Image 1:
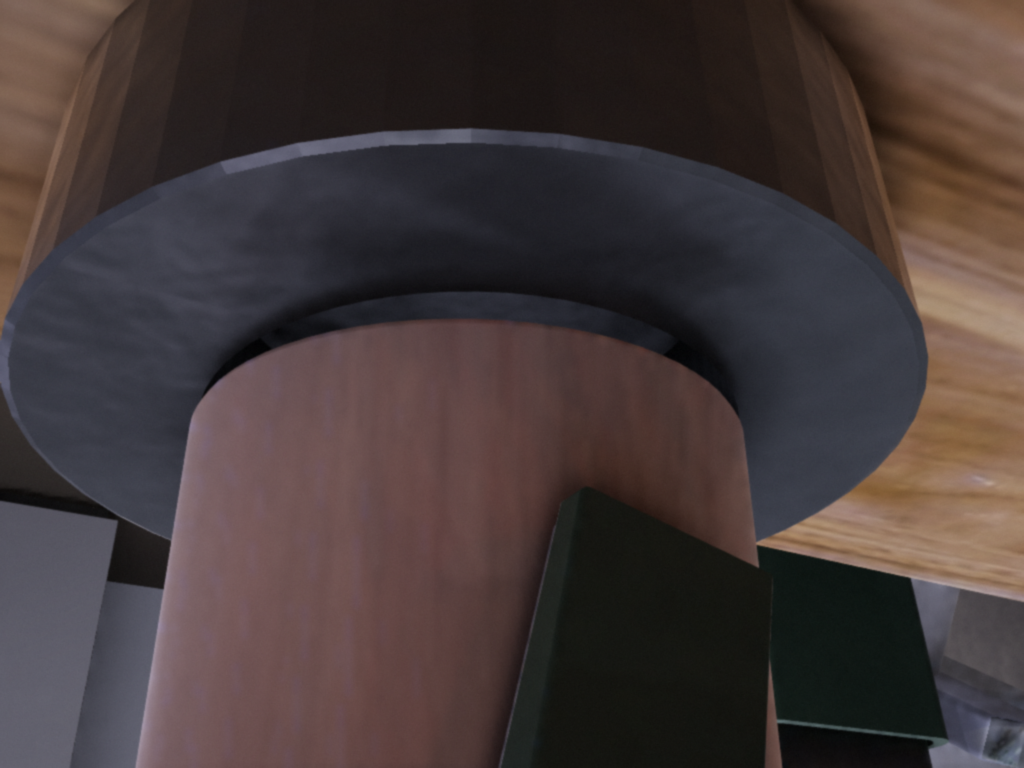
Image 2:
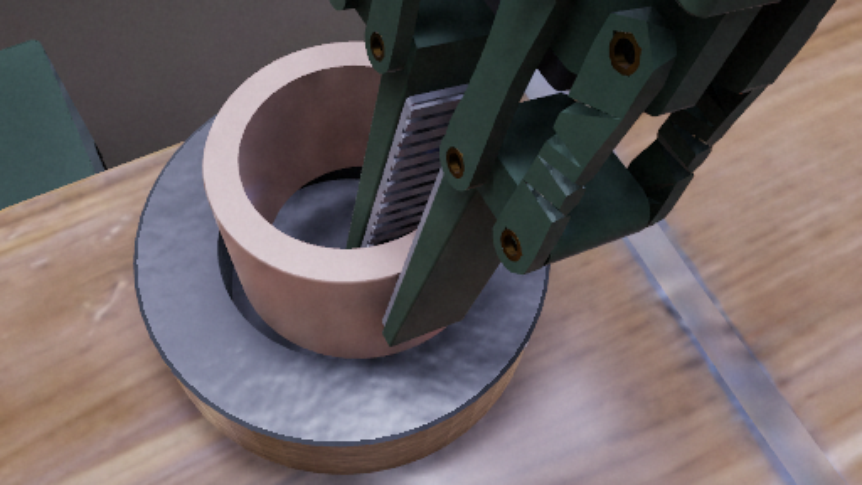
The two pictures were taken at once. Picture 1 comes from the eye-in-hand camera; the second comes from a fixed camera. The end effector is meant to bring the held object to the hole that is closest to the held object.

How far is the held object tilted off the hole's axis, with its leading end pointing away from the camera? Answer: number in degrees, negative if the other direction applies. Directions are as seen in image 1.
-3.7

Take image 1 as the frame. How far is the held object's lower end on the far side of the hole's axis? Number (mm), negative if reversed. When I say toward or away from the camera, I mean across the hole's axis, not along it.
-7

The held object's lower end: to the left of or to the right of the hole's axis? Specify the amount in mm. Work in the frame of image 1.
0 mm

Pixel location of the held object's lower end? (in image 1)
[469, 456]

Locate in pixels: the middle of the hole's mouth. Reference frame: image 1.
[471, 448]

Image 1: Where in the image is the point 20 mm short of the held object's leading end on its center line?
[466, 589]

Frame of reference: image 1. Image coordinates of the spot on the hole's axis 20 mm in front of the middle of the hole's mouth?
[470, 570]

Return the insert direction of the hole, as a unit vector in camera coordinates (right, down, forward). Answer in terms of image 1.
[-0.02, -0.86, 0.52]

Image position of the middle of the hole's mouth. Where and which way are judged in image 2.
[345, 239]

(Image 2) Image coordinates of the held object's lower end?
[362, 243]

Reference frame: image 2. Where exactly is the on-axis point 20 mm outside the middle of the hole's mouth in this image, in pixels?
[343, 209]

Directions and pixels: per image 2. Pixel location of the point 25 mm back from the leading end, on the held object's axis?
[357, 201]

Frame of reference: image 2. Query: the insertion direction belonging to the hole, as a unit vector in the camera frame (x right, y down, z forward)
[-0.05, 0.45, 0.89]

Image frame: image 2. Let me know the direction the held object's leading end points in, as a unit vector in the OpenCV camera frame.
[-0.01, 0.50, 0.87]

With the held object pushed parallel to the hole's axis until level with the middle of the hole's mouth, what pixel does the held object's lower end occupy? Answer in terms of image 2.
[362, 250]

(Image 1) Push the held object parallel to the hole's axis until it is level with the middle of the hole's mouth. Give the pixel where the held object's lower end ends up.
[469, 426]

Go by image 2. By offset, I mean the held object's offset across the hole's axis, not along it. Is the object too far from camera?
No

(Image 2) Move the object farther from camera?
Yes
